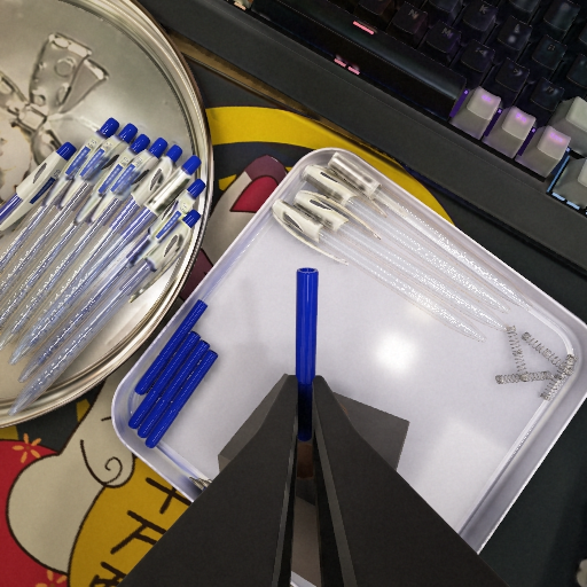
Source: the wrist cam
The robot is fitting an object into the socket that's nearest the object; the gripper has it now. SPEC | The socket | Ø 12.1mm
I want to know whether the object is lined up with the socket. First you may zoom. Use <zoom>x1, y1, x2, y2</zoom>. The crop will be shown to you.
<zoom>230, 350, 390, 510</zoom>
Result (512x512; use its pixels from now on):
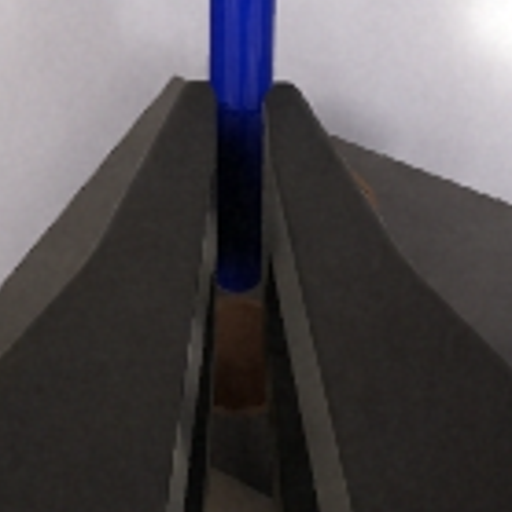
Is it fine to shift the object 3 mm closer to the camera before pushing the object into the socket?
Not yet. Tilt the object's rear end 2° right and 10° closer to the camera, pivoting on its leading end. Then make that move, and guide it straight in.
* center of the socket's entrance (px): [234, 353]
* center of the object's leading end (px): [237, 278]
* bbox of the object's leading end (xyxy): [208, 257, 266, 299]
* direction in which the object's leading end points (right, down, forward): [-0.01, 0.95, 0.32]
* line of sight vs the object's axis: 49°
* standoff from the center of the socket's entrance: 8 mm
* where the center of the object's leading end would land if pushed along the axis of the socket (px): [233, 331]
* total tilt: 10°
